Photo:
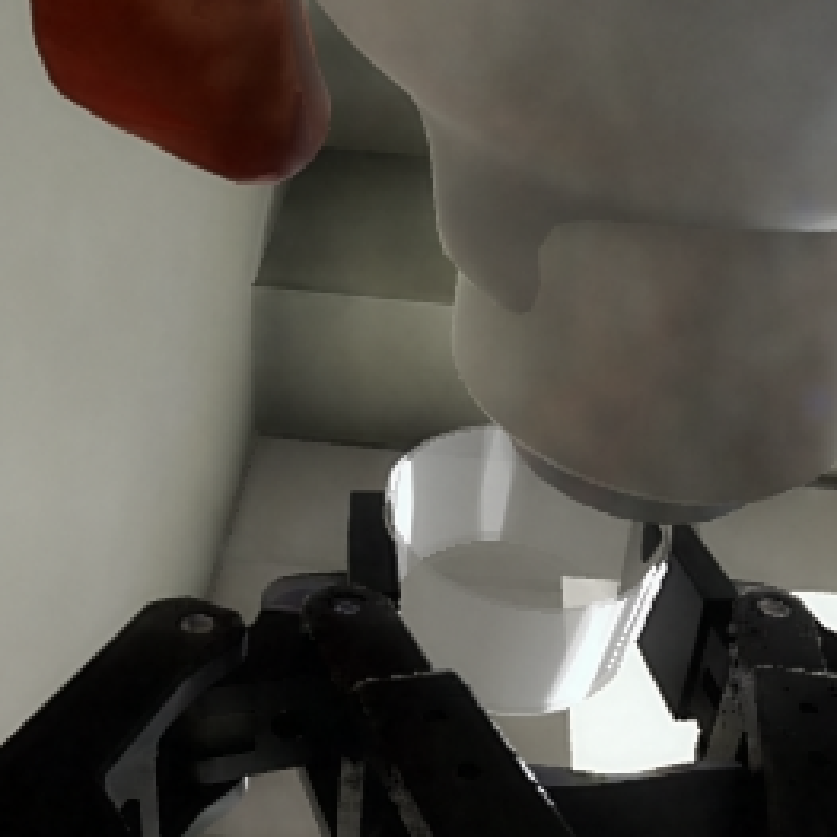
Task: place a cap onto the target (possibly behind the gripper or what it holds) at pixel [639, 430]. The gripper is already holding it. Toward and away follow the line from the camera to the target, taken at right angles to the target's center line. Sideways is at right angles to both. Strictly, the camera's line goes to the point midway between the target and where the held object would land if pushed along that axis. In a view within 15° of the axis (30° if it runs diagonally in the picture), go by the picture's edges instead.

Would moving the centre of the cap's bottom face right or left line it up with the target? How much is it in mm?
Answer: 13.2 mm right
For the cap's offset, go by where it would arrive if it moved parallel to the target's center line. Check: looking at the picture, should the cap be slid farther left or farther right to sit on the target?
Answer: Farther right
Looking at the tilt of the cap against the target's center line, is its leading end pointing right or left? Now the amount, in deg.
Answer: 1° left
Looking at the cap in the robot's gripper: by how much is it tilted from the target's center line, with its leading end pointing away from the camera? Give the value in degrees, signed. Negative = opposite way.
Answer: +3
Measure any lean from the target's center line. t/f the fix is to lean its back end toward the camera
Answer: false
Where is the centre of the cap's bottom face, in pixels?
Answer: (530, 507)
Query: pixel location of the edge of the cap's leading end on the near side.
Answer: (497, 605)
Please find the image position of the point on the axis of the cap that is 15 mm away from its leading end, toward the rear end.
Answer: (515, 576)
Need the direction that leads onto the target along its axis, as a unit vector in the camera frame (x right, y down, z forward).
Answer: [0.03, -0.83, -0.56]
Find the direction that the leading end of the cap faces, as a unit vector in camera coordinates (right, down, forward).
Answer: [0.03, -0.86, -0.51]
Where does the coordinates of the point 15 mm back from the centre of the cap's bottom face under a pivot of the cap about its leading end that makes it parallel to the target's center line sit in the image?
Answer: (514, 573)
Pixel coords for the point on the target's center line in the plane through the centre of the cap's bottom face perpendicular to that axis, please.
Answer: (612, 521)
